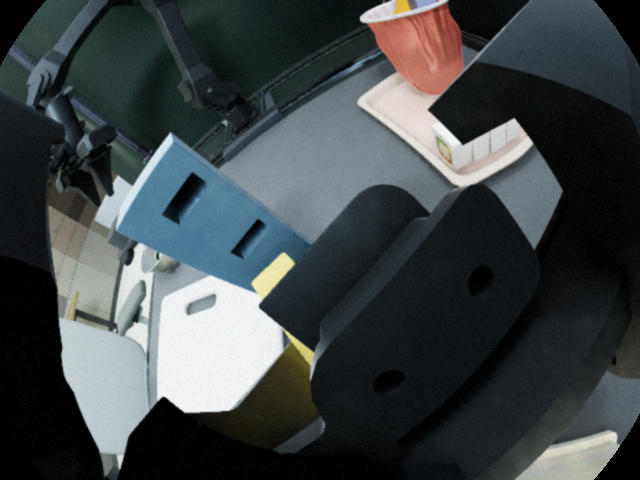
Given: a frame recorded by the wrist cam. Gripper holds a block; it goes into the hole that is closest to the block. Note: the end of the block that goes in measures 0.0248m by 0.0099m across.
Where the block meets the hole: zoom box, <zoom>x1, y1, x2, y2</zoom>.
<zoom>210, 210, 310, 310</zoom>
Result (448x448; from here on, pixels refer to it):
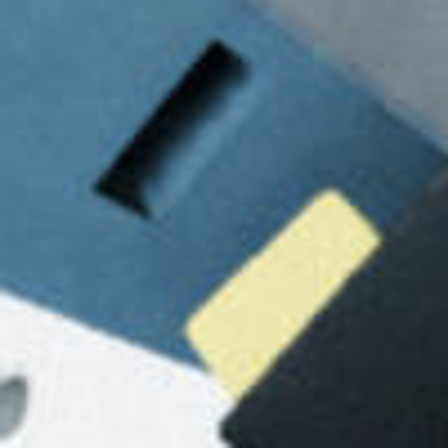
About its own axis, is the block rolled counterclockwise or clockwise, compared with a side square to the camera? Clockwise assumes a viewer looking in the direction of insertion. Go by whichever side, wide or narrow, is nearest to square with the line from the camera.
counterclockwise
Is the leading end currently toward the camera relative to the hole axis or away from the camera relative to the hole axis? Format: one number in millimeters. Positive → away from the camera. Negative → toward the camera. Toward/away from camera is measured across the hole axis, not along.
-0.3
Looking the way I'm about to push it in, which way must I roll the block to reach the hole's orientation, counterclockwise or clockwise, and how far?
Counterclockwise, 10°.
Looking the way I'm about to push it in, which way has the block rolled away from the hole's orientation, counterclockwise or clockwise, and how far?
Clockwise, 10°.
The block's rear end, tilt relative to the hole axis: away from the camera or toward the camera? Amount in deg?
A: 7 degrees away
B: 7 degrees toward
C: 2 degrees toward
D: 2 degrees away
A
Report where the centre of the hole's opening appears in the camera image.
[183, 134]
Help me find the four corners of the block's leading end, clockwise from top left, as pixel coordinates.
[180, 323], [331, 185], [365, 218], [223, 349]
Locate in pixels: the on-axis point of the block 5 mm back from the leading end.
[295, 297]
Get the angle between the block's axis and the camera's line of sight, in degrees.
54
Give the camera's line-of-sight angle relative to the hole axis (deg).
39
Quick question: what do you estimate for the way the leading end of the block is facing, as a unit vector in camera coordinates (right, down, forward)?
[-0.60, -0.58, 0.55]
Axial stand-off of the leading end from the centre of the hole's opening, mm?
31.8 mm
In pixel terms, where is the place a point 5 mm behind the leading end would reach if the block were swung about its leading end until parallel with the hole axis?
[292, 295]
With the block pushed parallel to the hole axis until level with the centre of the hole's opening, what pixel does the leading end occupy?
[179, 134]
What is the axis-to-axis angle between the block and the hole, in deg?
7
